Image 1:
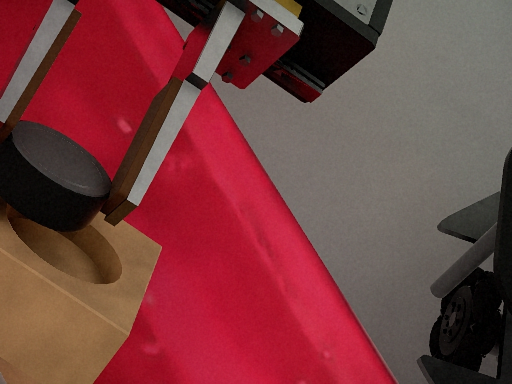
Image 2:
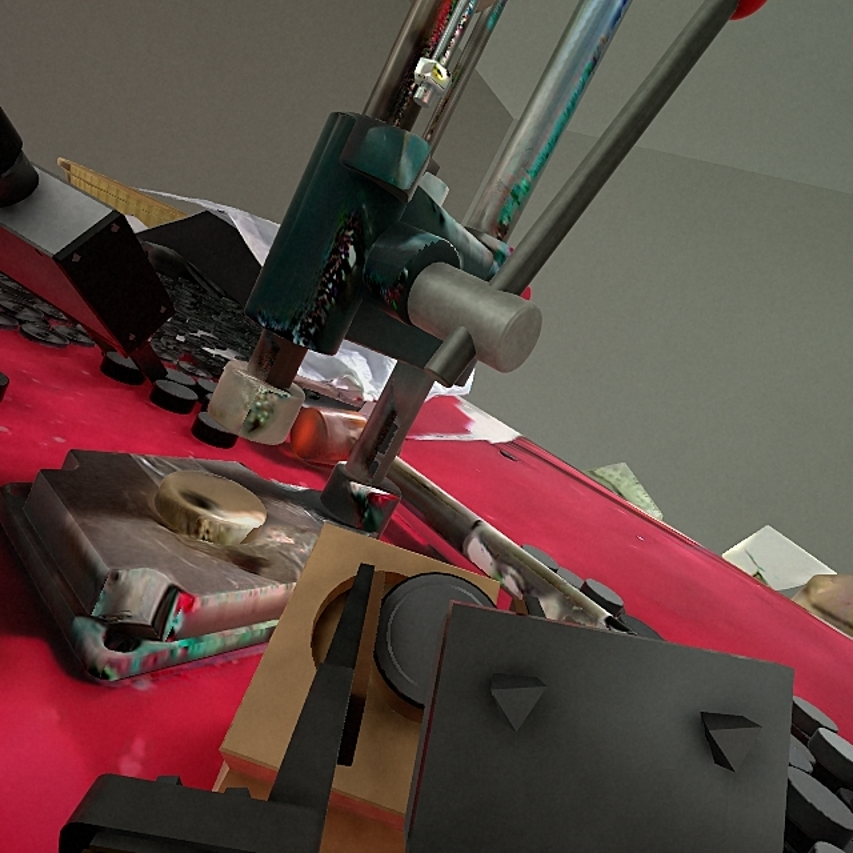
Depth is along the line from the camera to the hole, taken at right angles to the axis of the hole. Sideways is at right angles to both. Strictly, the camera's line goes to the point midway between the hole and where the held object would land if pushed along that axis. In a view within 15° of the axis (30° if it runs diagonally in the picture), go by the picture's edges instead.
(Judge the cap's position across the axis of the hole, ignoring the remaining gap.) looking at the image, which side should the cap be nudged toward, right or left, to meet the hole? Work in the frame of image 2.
left

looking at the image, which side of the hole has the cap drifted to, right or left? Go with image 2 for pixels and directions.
right

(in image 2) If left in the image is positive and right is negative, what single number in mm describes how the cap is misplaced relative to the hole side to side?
-14.3 mm

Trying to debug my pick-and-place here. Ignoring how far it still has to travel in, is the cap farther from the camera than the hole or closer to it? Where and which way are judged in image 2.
Closer

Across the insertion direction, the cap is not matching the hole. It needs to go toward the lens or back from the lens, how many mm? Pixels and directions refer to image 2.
Back from the lens, 0.7 mm.
